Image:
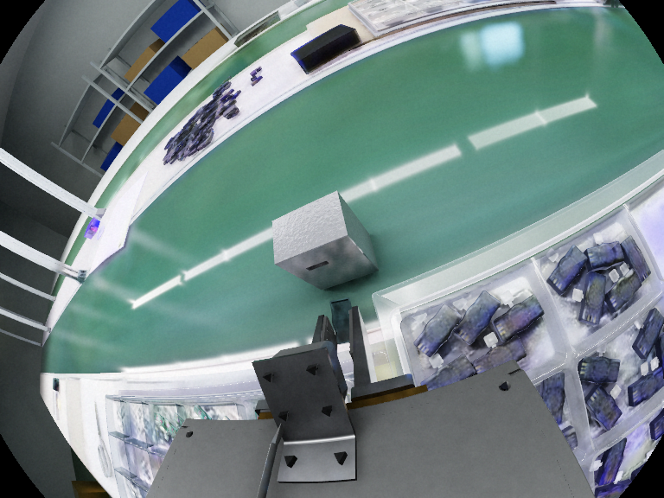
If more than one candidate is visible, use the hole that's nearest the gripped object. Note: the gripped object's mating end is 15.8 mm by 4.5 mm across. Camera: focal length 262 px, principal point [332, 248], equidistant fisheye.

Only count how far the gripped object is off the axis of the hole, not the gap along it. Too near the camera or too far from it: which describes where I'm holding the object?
Too far from it.

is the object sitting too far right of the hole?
yes

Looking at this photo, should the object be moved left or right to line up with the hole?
It should be moved left.

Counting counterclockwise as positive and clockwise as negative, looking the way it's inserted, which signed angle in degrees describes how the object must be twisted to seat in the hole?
22.0°

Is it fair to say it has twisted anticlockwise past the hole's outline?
No

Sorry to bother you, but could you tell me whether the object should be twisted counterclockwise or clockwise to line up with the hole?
Counterclockwise

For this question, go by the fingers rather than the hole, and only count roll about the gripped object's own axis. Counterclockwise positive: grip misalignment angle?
-12.6°

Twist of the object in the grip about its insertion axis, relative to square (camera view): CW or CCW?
CW
